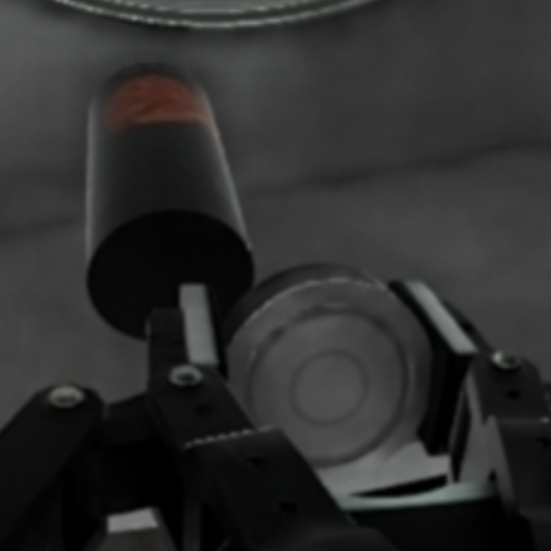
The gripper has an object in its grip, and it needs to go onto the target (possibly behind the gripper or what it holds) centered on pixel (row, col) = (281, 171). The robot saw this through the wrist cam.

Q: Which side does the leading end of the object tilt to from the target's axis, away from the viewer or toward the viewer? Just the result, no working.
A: away
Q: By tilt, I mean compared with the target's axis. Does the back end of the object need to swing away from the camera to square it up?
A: Yes
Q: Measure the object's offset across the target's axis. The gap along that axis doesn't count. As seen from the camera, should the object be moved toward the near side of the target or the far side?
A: far
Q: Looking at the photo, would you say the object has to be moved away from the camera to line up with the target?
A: Yes
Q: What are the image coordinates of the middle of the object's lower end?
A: (314, 363)
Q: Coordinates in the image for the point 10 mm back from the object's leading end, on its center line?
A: (326, 383)
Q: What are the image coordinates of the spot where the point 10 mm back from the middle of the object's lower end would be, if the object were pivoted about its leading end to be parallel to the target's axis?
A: (325, 401)
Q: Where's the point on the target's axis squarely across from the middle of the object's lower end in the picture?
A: (186, 404)
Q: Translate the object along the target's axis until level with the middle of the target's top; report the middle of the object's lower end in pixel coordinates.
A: (277, 244)
